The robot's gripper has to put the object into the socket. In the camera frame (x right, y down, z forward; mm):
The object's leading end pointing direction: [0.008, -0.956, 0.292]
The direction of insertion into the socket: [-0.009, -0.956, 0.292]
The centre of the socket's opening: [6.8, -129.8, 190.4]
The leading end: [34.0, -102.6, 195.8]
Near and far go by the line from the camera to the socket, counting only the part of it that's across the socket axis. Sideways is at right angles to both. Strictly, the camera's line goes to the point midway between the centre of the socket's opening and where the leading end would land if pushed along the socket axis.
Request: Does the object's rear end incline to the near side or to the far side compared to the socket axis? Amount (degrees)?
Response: 0 deg
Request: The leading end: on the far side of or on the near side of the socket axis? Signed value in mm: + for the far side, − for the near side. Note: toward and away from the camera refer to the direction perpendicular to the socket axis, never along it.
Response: 17
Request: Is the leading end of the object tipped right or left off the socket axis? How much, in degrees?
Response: 1 deg right
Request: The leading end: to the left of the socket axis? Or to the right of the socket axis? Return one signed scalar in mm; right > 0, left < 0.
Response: 25
